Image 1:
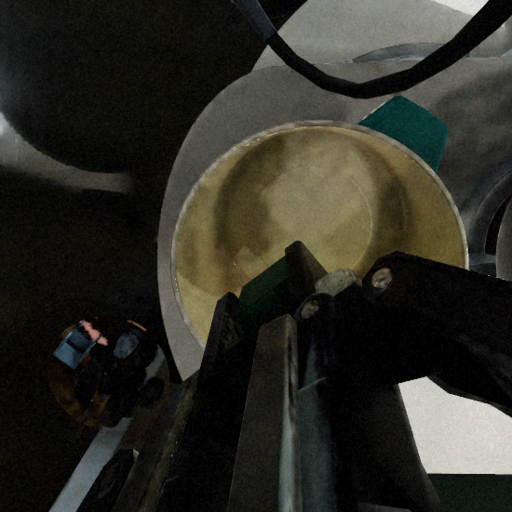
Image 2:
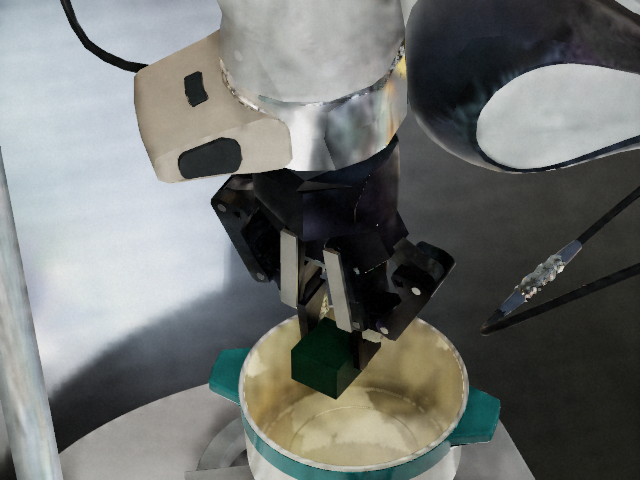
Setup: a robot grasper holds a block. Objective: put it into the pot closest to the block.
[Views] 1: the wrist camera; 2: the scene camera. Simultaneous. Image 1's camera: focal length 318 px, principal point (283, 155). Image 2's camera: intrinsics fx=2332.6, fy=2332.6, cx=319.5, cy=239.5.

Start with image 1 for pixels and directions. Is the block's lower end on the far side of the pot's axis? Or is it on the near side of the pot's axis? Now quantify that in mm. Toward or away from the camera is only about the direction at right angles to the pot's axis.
Far side, 10 mm
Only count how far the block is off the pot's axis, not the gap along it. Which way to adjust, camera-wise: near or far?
Near.
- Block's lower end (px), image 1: (293, 296)
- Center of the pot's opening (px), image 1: (317, 269)
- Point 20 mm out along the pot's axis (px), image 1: (320, 296)
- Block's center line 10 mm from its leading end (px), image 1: (293, 309)
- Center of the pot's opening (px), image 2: (353, 382)
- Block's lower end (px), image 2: (329, 371)
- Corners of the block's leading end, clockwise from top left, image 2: (323, 343), (368, 365), (336, 400), (290, 378)
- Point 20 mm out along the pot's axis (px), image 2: (353, 356)
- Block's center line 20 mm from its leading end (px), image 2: (329, 346)
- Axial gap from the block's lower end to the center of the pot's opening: 2 mm
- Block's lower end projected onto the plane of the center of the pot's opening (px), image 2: (329, 375)
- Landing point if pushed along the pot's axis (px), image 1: (293, 292)
